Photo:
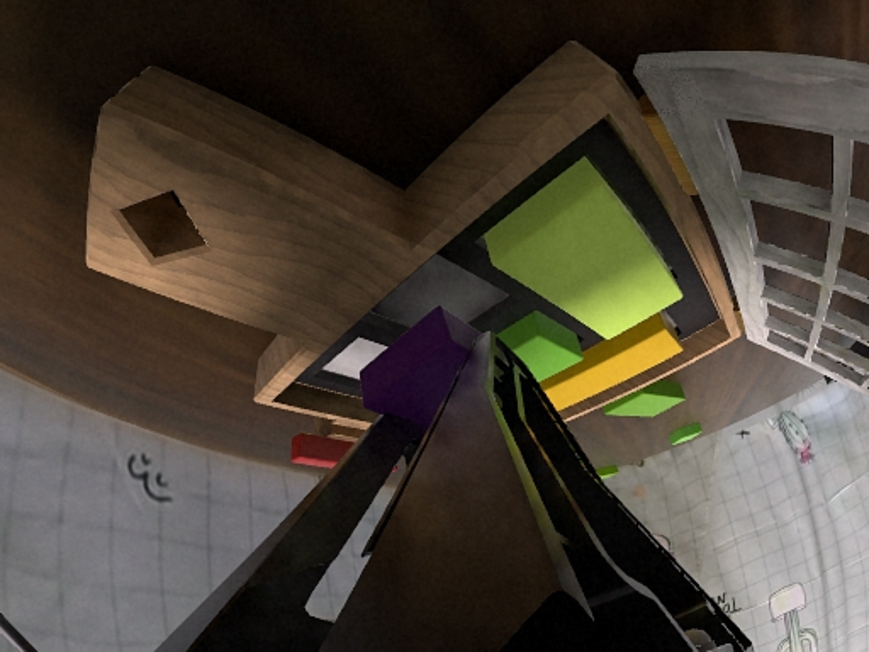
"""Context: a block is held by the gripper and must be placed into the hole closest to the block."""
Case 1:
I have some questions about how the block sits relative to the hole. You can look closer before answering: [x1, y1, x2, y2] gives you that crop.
[250, 210, 530, 490]
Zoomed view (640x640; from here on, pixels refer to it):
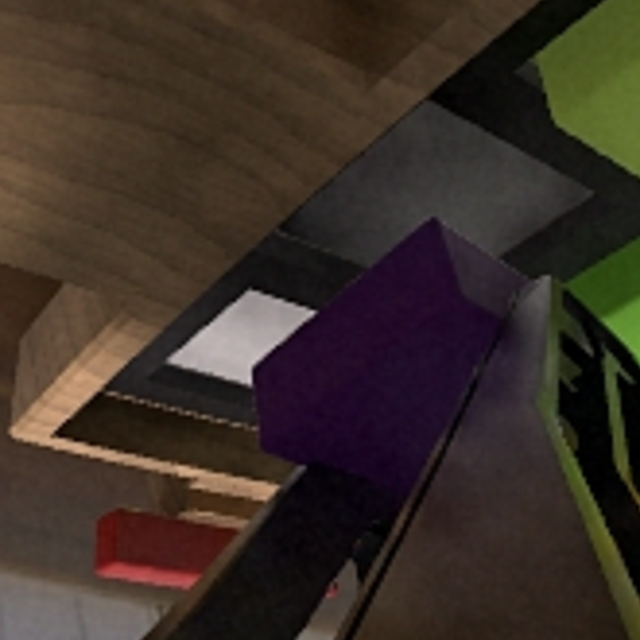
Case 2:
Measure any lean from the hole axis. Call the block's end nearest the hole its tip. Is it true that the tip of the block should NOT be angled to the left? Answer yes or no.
yes
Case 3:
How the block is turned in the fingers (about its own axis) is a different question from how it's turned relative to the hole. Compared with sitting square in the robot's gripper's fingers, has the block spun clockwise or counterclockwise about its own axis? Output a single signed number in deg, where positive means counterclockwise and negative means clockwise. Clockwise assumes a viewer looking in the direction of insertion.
-0.1
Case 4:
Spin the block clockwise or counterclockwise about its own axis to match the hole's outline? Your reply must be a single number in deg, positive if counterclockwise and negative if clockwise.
7.2
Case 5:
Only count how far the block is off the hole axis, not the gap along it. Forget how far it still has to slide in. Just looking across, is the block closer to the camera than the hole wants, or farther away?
farther away
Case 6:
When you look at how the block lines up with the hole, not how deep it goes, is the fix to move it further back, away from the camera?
No
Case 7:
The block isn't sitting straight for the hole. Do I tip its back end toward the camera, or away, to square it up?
Away
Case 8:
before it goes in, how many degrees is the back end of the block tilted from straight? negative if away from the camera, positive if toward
+10.1°
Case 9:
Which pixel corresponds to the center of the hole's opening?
(436, 227)
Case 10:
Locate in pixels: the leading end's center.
(424, 341)
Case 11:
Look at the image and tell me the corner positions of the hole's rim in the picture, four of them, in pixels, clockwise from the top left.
(251, 250), (426, 97), (620, 206), (444, 319)
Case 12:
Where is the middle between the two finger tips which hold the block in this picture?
(455, 410)
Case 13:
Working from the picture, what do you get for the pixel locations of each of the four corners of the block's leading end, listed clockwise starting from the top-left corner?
(247, 366), (431, 210), (589, 317), (418, 438)
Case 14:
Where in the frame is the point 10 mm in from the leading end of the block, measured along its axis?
(444, 416)
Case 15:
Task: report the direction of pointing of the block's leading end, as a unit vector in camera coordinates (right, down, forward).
[-0.21, -0.71, 0.68]
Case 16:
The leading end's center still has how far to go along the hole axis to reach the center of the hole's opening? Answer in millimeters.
12 mm
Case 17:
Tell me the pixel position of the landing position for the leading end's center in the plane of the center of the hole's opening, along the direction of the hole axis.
(413, 250)
